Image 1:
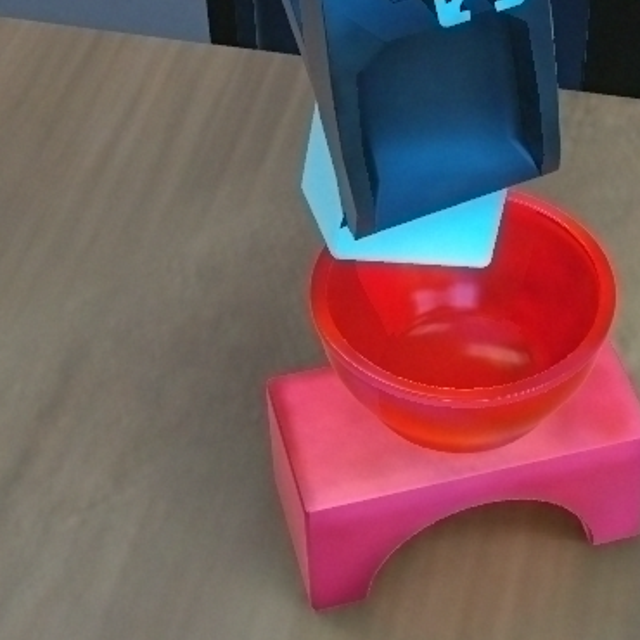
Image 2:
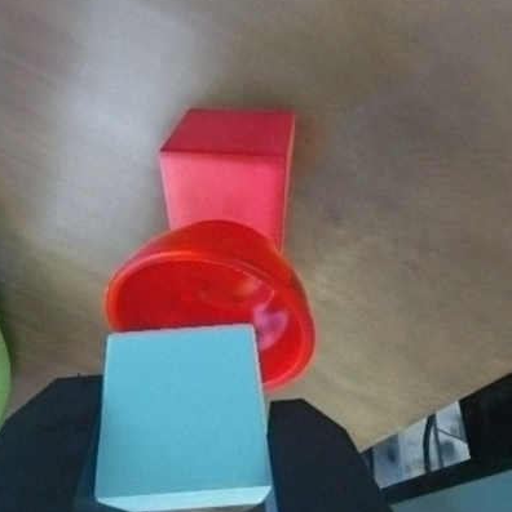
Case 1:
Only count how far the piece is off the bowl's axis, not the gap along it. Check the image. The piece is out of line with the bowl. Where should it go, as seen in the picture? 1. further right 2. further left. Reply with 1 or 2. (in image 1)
1
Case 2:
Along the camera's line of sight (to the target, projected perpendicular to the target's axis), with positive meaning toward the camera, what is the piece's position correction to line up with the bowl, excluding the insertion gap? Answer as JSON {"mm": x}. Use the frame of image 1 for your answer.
{"mm": -2.3}
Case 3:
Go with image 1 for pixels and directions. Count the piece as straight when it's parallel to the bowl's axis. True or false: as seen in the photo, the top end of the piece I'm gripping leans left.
False
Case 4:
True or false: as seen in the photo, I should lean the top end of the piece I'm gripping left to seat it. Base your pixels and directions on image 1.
True
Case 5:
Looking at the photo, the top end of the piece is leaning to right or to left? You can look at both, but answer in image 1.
right
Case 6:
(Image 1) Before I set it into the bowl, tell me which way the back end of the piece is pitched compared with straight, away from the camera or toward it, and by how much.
Away from the camera by 19°
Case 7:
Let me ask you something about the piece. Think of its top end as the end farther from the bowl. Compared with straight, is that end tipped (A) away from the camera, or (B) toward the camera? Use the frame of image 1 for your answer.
A
